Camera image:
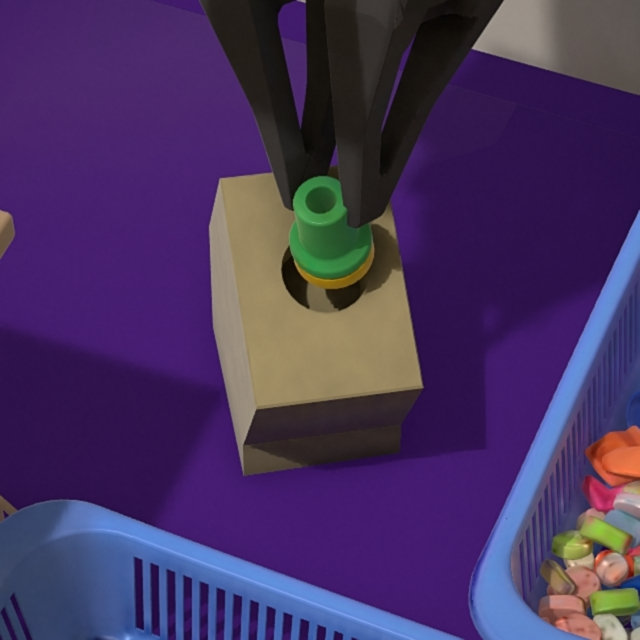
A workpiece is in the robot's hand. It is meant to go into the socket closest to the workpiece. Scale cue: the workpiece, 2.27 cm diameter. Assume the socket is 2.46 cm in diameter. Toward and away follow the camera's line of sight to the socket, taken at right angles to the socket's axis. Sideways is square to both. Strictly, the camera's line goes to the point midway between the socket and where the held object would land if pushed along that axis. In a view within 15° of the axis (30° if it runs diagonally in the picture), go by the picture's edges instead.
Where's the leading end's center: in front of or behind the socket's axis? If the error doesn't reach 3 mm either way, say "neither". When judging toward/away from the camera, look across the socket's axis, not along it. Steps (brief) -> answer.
Leading end at x=334, y=253, socket at x=325, y=270
Gap along the axis ≈ 4.6 mm
Pushed straight in, it lands at x=332, y=258
Its miss has a component of 13.5 px away from the viewer
Scale that way ≈ 3.39 px/mm
Offset = 13.5 / 3.39 = 4.0 mm
Answer: behind
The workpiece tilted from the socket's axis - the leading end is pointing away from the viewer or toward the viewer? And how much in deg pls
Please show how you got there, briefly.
Leading end at x=334, y=253
30 mm back along its center line: x=321, y=202
If it were straight, that would be at x=347, y=219
The difference has a component of 8.3 px away from the viewer
At about 3.53 px/mm, that's 8.3 / 3.53 = 2.4 mm
Its rear end leans asin(2.4 / 30) = 5° that way, so its leading end points toward the viewer
Answer: toward, 5°
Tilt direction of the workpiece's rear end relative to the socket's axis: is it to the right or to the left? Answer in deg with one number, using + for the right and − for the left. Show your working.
Leading end at x=334, y=253
30 mm back along its center line: x=321, y=202
If it were straight, that would be at x=347, y=219
The difference has a component of 30.5 px to the left
At about 3.75 px/mm, that's 30.5 / 3.75 = 8.1 mm
Its rear end leans asin(8.1 / 30) = 16° that way, so its leading end points to the right
Answer: -16
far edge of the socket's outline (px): x=340, y=231
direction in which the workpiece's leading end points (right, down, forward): [0.12, 0.43, 0.89]
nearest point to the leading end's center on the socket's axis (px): x=327, y=265
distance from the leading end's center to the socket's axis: 4.0 mm
